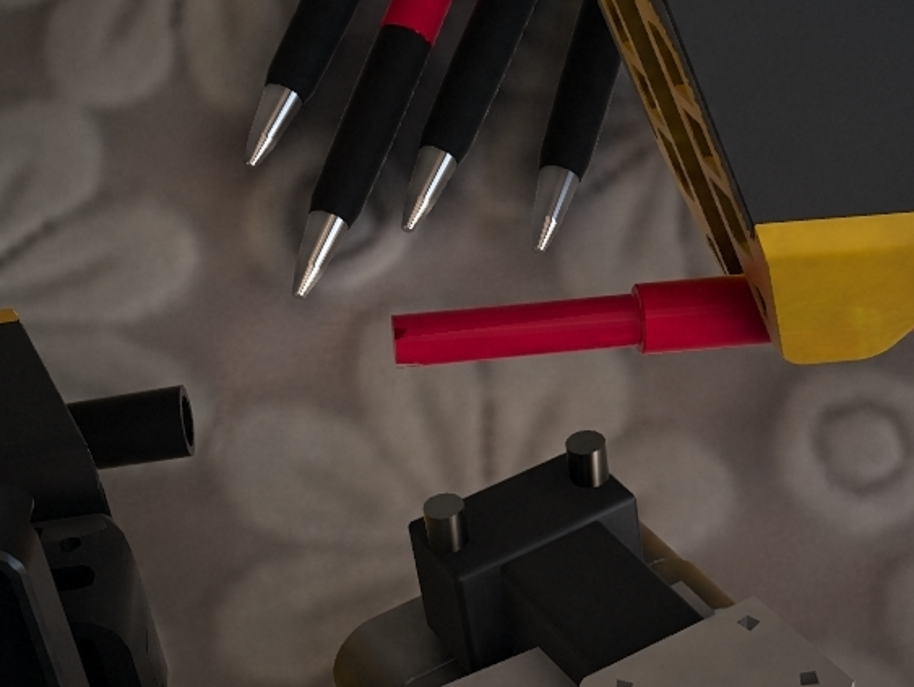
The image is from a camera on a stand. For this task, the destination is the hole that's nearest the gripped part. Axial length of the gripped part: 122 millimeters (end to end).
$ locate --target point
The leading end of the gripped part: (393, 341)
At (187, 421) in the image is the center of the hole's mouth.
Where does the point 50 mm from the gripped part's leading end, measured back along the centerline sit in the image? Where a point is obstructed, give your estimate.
(740, 311)
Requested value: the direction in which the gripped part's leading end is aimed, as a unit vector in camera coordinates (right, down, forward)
[-0.99, 0.09, -0.08]
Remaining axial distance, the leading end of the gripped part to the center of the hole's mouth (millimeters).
30 mm
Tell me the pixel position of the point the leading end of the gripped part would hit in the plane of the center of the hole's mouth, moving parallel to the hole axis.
(181, 374)
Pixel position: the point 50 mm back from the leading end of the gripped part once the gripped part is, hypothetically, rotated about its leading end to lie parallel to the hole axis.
(743, 288)
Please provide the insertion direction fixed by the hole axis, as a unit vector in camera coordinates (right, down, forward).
[-0.99, 0.15, 0.00]
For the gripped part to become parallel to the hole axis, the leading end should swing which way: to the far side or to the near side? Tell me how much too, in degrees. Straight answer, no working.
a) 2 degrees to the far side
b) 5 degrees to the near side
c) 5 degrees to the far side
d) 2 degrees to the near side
c
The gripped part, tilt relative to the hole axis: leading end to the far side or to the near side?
near side
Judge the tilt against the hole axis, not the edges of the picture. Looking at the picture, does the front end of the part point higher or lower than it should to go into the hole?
higher
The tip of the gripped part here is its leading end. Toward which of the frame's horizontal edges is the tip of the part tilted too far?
Toward the top edge
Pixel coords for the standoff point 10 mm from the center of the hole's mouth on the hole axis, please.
(257, 410)
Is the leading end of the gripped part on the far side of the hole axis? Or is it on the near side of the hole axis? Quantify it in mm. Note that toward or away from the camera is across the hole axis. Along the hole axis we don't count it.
far side, 1 mm
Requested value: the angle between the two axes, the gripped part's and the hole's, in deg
6 degrees
